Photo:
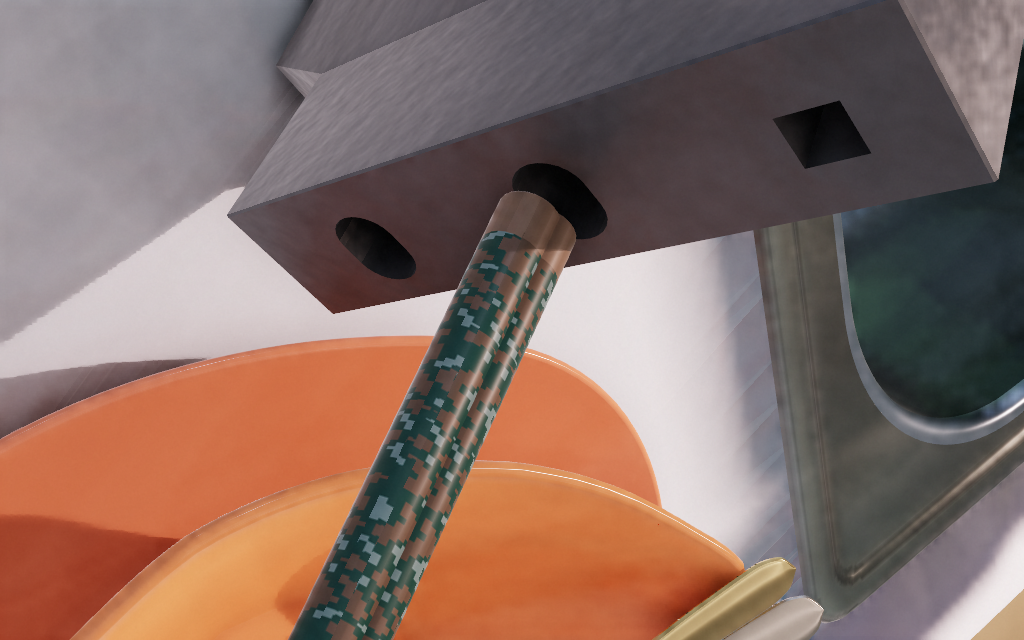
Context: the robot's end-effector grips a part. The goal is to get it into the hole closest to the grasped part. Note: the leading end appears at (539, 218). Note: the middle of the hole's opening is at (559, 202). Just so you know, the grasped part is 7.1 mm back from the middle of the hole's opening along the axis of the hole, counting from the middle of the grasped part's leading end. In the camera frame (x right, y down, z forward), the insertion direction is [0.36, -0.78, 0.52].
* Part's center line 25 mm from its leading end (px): (475, 353)
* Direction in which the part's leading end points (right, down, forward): [0.36, -0.78, 0.51]
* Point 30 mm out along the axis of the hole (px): (488, 356)
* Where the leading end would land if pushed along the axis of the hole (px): (555, 184)
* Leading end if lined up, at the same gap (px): (544, 236)
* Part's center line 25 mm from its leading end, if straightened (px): (476, 352)
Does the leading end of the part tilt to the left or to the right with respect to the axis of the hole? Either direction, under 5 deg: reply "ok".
ok
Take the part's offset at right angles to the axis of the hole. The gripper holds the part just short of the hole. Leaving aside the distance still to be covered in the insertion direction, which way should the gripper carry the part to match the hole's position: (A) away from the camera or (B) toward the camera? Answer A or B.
A
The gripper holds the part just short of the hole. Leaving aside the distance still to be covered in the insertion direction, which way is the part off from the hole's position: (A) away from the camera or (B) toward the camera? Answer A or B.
B
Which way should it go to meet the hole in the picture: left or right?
Right
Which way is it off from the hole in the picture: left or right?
Left
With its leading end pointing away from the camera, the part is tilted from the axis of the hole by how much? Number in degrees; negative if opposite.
-1
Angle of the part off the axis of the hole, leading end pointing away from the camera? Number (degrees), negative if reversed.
-1
